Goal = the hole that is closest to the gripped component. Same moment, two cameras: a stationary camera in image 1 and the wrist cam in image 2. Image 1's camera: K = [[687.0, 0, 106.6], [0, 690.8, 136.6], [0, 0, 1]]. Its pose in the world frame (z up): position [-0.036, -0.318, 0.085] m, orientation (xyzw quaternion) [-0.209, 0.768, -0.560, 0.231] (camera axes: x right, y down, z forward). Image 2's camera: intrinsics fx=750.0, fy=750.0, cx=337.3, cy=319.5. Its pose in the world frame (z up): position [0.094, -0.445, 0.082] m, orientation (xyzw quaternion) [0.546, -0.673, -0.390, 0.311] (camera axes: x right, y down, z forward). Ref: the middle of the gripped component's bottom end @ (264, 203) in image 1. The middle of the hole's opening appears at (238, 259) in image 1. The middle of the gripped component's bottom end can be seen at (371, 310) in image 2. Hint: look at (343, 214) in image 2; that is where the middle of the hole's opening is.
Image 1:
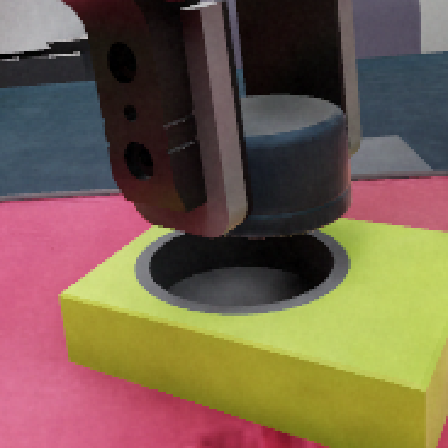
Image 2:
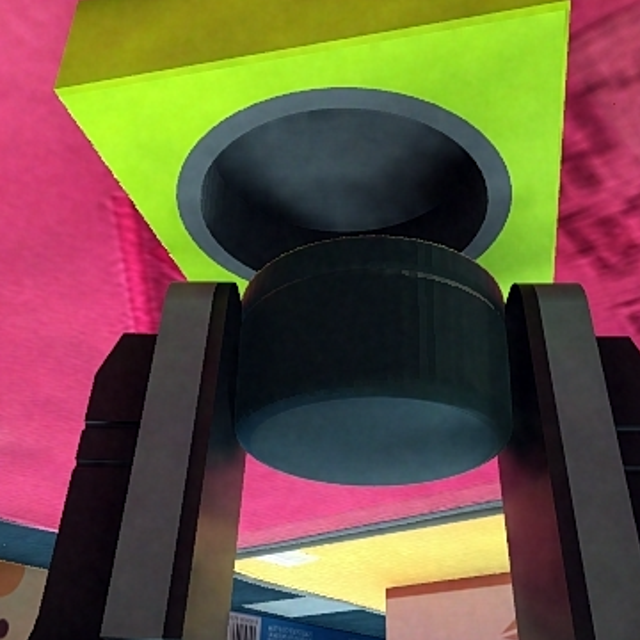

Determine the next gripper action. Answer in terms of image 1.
Shift the gripped component 5.5 mm left. Then guide it straight in.
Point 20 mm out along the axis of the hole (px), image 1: (231, 162)
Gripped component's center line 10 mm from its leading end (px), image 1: (260, 153)
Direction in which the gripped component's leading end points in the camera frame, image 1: [0.13, 0.95, 0.27]
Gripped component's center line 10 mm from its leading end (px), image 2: (372, 385)
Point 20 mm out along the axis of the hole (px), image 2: (343, 356)
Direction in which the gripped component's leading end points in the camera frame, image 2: [0.02, -0.86, 0.50]
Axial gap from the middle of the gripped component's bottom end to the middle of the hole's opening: 11.5 mm
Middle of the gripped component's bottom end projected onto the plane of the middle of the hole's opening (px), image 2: (370, 235)
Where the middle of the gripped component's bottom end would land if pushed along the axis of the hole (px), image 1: (267, 258)
